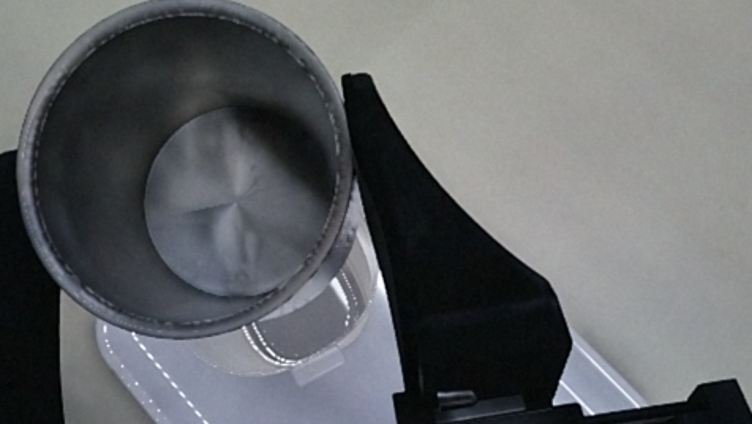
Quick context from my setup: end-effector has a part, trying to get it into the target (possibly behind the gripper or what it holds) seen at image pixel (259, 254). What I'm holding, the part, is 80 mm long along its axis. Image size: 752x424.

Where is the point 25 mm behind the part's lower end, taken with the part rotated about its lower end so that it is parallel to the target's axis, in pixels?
(230, 186)
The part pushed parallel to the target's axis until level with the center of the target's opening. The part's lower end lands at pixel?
(259, 226)
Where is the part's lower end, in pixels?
(244, 206)
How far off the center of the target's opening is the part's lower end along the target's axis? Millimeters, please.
Can't tell exactly when looking along the axis: roughly 14 to 42 mm. A side view would settle it.
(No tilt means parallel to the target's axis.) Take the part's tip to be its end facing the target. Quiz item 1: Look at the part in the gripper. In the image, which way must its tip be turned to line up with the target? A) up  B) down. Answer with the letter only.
B
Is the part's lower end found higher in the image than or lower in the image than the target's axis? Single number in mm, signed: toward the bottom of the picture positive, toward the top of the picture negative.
-10
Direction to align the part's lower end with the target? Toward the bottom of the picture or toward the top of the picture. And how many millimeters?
10 mm down
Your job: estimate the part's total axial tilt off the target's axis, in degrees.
7
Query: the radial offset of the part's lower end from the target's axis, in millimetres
10
